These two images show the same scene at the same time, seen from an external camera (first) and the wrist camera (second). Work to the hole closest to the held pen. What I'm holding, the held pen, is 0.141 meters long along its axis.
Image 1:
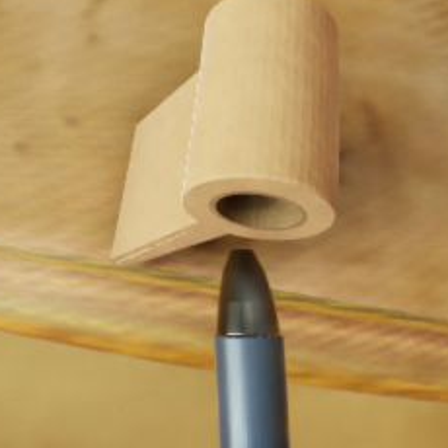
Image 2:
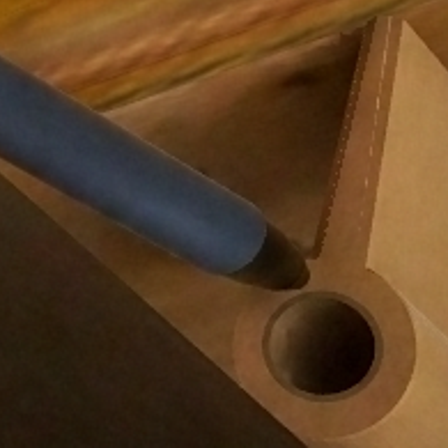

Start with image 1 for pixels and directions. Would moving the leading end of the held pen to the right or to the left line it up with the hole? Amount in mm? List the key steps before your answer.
Leading end at (240, 248), hole at (258, 212)
Gap along the axis ≈ 3.1 mm
Pushed straight in, it lands at (243, 228)
Its miss has a component of 13.0 px to the left
Scale that way ≈ 7.13 px/mm
Offset = 13.0 / 7.13 = 1.8 mm
Answer: right, 1.8 mm
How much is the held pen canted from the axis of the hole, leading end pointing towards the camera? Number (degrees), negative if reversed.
8
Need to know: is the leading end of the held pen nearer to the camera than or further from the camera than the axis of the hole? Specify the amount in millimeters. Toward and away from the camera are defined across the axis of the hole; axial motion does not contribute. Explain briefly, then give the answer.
Image 1: leading end at (240, 248), hole at (258, 212)
Image 2: leading end at (299, 277), hole at (321, 345)
Let g be the gap along the axis, d the offset away from image 1's camera, and s the offset to the right in image 1
s ≈ -1.8 mm
In image 1 it looks 5.4 mm out along the axis: 0.92 g + 0.38 d = 5.4
In image 2 it looks 6.2 mm out along the axis: 0.47 g + 0.81 d + 0.36 s = 6.2
Solving: g = 3.1 mm, d = 6.6 mm
Answer: further, 6.6 mm
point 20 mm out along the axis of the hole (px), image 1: (238, 360)
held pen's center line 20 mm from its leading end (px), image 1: (251, 390)
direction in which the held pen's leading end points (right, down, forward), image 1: [-0.04, -0.97, 0.24]
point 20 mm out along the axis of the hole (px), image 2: (245, 280)
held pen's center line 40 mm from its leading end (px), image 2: (55, 137)
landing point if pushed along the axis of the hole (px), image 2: (310, 287)
